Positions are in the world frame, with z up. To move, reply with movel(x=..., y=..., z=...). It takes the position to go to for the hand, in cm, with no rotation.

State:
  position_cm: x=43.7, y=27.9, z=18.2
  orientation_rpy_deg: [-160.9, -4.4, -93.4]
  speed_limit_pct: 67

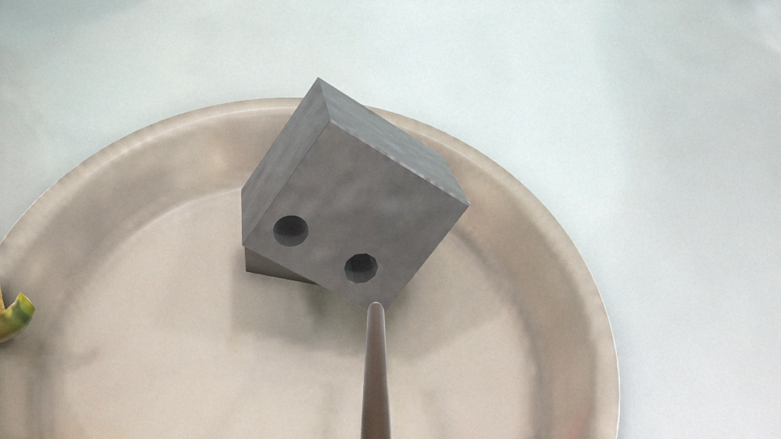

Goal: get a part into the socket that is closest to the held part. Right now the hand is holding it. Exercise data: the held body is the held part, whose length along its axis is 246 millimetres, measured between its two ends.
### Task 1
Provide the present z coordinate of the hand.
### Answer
18.2 cm
